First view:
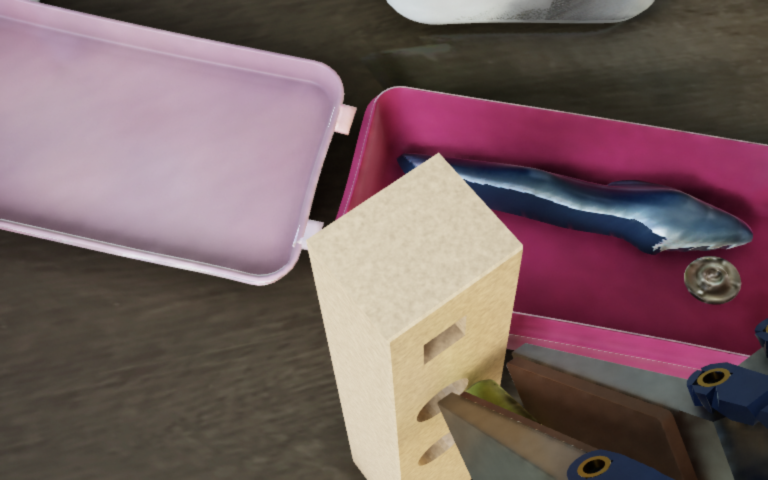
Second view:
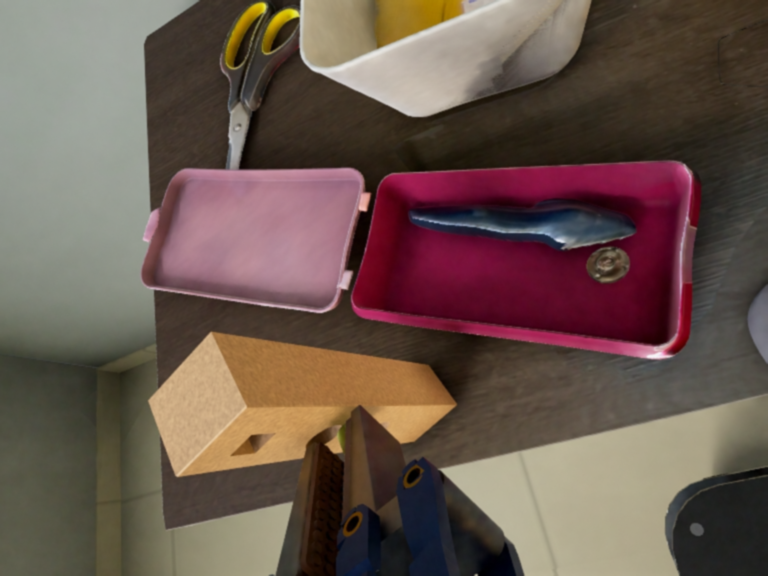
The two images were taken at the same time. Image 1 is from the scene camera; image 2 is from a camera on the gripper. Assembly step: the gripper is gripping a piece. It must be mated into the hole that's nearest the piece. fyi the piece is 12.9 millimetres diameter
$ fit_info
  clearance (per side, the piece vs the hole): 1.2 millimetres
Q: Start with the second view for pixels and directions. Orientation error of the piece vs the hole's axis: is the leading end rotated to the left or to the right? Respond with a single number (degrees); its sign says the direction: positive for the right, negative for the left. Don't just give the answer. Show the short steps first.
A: Leading end at [352, 428]
10 mm back along its center line: [361, 450]
If it were straight, that would be at [365, 451]
The difference has a component of 3.3 px to the left
At about 2.77 px/mm, that's 3.3 / 2.77 = 1.2 mm
Its back end leans asin(1.2 / 10) = 7° that way, so its leading end points to the right
So: 7
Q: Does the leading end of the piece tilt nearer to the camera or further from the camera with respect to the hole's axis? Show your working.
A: Leading end at [352, 428]
10 mm back along its center line: [361, 450]
If it were straight, that would be at [365, 451]
The difference has a component of 1.8 px nearer to the camera
At about 0.71 px/mm, that's 1.8 / 0.71 = 2.5 mm
Its back end leans asin(2.5 / 10) = 14° that way, so its leading end points further from the camera
So: Further
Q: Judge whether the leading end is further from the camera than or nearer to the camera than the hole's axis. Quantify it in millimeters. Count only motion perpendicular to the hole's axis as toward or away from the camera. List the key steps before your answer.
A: The second view: leading end at [352, 428], hole at [324, 437]
The first view: leading end at [474, 398], hole at [442, 400]
Let g be the gap along the axis, d the offset away from the second view's camera, and s the offset to the right in the second view
s ≈ 10.6 mm
In the second view it looks 2.7 mm out along the axis: 0.95 g + 0.31 d - 0.01 s = 2.7
In the first view it looks 6.2 mm across the axis (right is positive): -0.69 d + 0.72 s = 6.2
Solving: g = 2.3 mm, d = 2.1 mm
So: Further, 2.1 mm
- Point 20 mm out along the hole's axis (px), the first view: [497, 467]
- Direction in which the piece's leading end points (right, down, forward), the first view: [-0.58, -0.53, 0.61]
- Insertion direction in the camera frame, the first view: [-0.59, -0.70, 0.39]
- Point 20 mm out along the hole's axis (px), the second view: [350, 485]
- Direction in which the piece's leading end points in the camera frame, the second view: [-0.39, -0.60, 0.70]
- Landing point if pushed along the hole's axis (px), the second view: [349, 423]
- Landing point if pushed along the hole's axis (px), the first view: [468, 391]
